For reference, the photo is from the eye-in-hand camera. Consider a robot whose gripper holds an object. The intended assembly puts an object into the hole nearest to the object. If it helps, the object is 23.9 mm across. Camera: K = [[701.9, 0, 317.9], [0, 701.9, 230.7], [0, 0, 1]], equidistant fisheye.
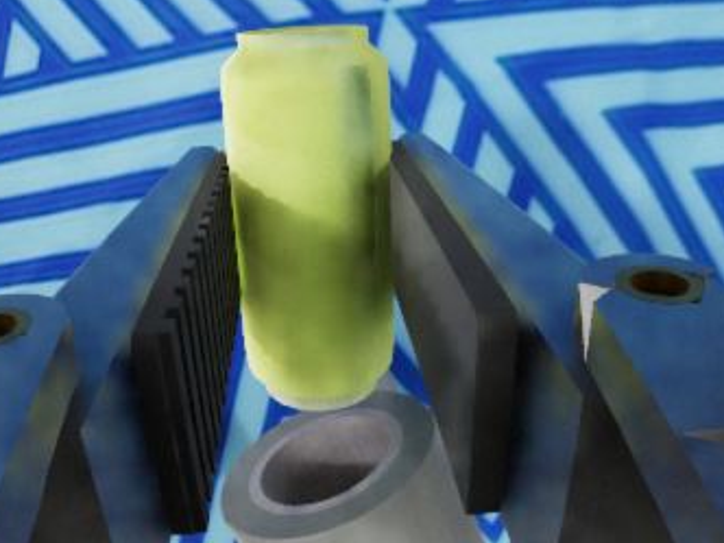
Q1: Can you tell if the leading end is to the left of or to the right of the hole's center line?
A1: right
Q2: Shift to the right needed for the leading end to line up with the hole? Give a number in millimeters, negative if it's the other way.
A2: -5.5
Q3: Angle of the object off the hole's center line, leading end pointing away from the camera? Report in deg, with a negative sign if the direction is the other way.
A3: 8
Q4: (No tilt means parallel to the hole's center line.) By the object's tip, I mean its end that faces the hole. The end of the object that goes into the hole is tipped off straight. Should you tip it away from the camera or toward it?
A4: toward
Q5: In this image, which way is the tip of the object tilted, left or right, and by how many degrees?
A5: Left, 18 degrees
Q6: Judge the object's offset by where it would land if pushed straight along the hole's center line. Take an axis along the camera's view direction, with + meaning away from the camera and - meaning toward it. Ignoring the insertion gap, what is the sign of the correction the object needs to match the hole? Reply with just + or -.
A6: +
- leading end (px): x=321, y=380
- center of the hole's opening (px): x=324, y=458
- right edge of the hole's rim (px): x=387, y=427
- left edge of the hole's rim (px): x=260, y=487
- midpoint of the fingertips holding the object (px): x=311, y=208
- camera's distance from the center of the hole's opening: 12.5 cm
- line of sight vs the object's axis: 58°
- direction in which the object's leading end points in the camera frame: [0.05, 0.94, 0.33]
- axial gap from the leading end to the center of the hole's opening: 14.8 mm
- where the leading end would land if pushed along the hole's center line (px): x=354, y=448
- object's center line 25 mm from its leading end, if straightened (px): x=259, y=246
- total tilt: 20°
